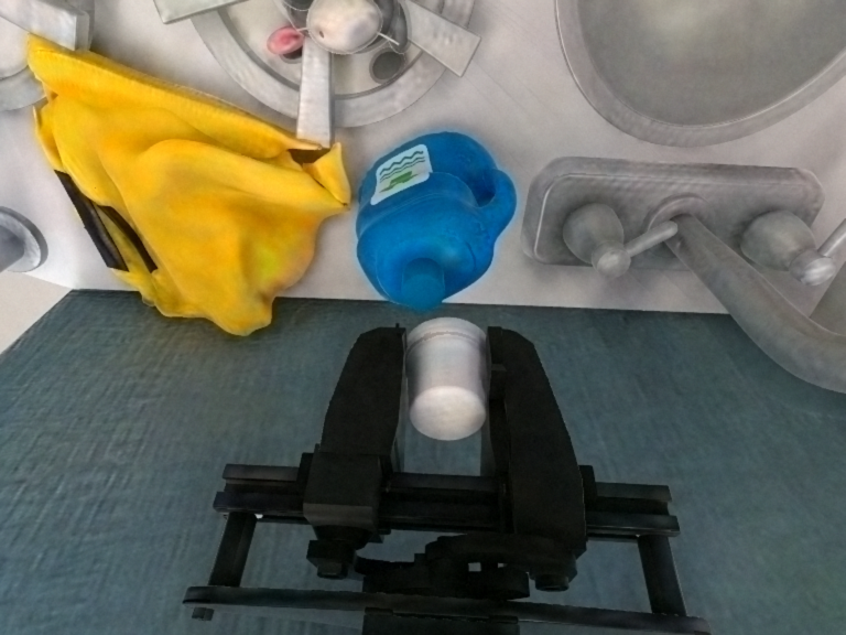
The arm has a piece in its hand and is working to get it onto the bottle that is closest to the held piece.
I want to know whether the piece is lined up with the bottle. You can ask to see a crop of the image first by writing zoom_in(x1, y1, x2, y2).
zoom_in(300, 190, 580, 470)
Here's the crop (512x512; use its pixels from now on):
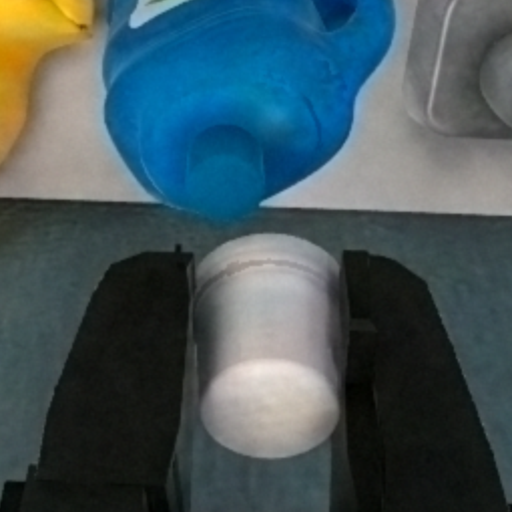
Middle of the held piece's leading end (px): (268, 297)
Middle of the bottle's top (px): (224, 190)
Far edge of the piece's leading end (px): (268, 356)
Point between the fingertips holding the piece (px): (270, 284)
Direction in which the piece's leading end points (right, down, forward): [0.03, -0.58, 0.81]
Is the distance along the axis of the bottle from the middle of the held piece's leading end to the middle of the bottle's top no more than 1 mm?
No
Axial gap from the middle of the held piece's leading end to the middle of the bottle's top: 37.6 mm
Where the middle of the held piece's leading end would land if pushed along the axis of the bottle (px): (261, 170)
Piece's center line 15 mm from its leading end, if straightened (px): (272, 365)
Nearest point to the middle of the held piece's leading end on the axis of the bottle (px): (223, 318)
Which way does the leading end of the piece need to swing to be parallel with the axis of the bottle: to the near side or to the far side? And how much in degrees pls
0 degrees
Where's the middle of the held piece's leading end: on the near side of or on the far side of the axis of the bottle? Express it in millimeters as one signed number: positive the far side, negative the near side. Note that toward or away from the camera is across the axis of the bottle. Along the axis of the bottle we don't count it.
-4.2
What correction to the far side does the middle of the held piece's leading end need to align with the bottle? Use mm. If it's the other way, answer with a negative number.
4.2
